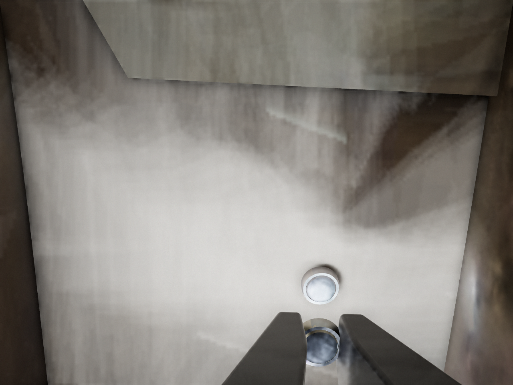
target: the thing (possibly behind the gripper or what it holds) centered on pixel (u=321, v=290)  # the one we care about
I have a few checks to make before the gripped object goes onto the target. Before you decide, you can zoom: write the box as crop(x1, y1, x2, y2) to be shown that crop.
crop(210, 175, 420, 385)
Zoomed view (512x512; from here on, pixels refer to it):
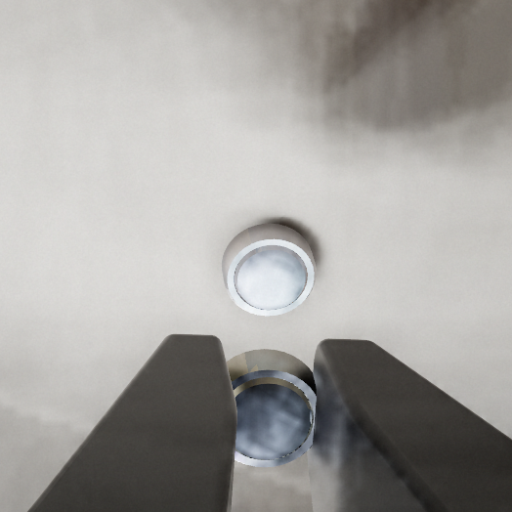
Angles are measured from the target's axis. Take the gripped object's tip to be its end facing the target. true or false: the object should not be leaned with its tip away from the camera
true
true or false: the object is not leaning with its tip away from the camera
false
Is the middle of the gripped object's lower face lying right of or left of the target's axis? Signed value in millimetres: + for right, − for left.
-2.9
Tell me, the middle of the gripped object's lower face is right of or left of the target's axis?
Left
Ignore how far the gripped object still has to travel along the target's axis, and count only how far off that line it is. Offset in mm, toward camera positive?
4.7 mm
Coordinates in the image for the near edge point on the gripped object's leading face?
[251, 347]
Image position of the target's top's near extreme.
[262, 241]
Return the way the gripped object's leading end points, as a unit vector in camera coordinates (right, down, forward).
[0.00, -0.28, 0.96]
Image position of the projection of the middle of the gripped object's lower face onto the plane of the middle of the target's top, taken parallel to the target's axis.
[231, 244]
